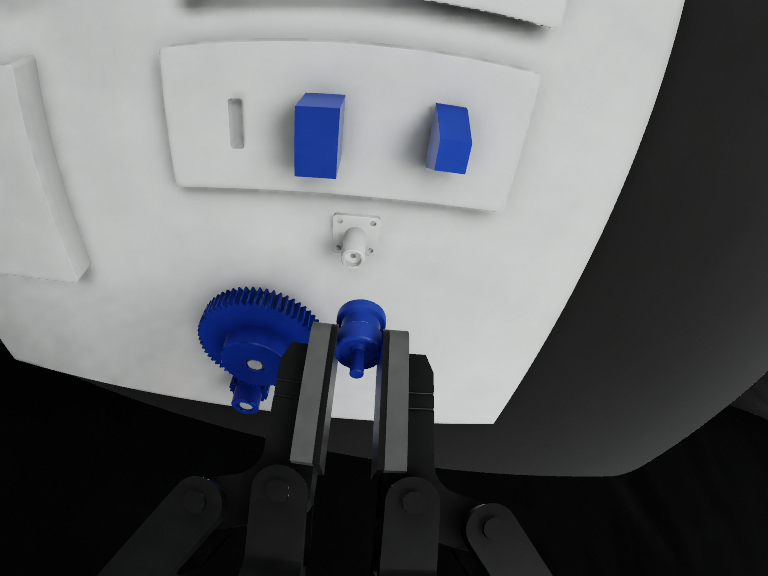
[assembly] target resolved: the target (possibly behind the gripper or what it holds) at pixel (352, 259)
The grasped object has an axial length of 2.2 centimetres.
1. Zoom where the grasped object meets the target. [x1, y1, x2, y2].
[230, 200, 450, 420]
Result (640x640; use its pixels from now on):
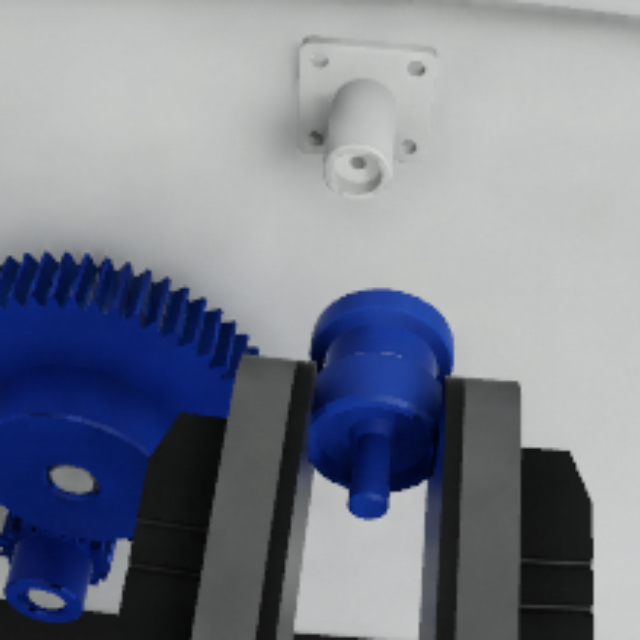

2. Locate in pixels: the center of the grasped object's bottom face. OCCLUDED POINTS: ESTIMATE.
(383, 340)

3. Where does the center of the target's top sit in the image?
(356, 174)

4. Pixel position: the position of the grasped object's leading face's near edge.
(388, 285)

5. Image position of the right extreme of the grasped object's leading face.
(453, 347)

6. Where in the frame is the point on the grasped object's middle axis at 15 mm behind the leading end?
(373, 447)

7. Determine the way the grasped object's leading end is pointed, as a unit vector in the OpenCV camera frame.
[0.02, -0.60, 0.80]

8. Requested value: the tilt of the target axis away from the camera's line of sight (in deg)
38

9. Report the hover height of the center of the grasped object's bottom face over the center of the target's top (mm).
26.9

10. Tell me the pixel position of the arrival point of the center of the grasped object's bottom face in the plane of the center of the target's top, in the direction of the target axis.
(393, 178)

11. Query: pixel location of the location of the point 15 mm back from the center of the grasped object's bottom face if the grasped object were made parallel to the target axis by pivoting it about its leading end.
(376, 456)

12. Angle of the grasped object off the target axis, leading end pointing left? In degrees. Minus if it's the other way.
-1

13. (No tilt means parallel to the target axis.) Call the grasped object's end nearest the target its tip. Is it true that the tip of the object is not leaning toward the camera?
Yes

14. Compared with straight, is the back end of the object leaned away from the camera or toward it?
Toward the camera
